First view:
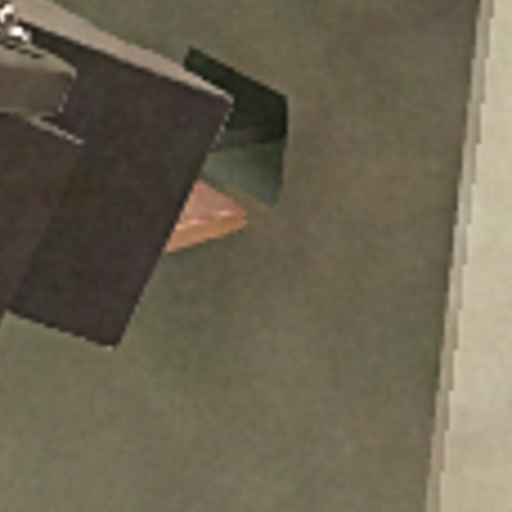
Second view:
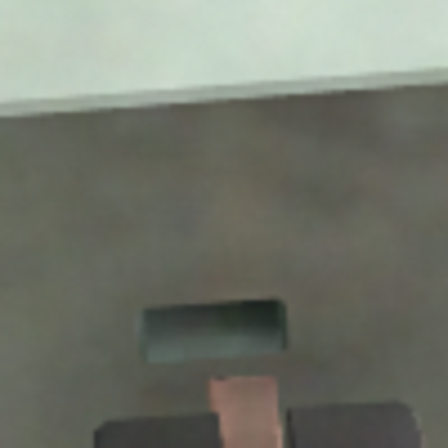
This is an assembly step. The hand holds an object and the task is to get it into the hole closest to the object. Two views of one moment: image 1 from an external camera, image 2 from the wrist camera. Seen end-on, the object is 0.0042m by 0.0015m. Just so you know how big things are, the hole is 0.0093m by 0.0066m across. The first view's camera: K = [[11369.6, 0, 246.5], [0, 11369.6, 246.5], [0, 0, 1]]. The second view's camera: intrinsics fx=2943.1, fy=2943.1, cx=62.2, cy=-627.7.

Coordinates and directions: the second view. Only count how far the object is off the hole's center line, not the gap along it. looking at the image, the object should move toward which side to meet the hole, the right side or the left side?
the left side
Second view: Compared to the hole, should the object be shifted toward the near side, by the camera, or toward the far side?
Toward the near side, 4 mm.
